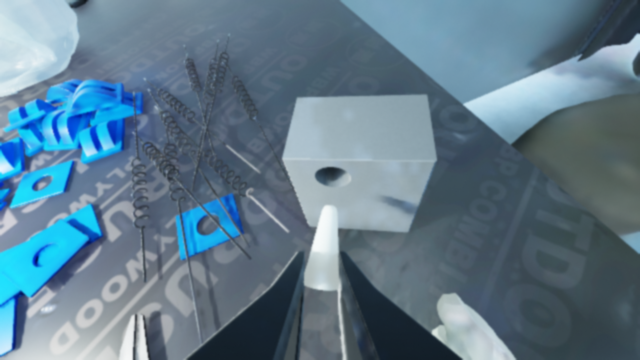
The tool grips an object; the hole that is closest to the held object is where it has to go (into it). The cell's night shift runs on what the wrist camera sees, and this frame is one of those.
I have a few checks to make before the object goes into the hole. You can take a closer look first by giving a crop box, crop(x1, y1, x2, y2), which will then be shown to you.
crop(260, 140, 460, 340)
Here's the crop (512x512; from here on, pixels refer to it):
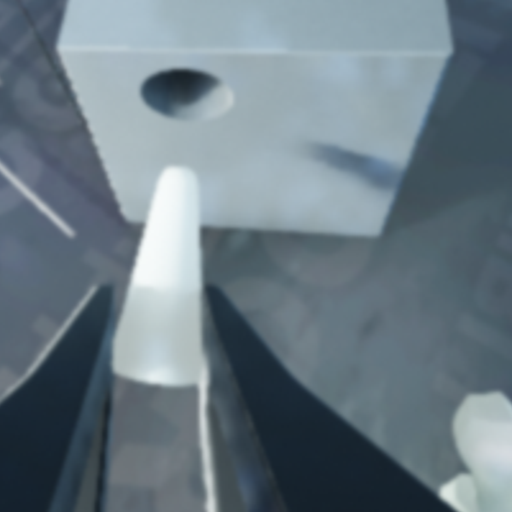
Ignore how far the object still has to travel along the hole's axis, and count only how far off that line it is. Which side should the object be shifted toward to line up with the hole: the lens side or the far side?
the lens side
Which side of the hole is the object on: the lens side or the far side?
the far side
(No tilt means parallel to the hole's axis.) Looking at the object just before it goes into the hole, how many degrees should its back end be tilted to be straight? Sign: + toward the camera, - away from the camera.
+22°
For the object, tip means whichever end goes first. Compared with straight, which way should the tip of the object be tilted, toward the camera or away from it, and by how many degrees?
Away from the camera, 22°
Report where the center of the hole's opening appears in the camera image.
[186, 96]
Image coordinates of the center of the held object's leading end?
[180, 167]
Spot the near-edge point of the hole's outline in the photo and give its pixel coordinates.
[189, 69]
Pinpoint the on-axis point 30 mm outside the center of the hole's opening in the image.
[168, 259]
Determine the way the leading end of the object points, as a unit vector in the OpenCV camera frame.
[0.13, -0.98, 0.18]
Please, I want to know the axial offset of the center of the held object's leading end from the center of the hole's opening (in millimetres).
12.7 mm
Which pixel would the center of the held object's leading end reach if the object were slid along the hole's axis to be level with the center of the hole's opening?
[187, 104]
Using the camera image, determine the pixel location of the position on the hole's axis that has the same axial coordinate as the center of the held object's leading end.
[179, 160]
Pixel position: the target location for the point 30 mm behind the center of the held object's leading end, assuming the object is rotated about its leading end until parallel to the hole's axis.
[160, 349]
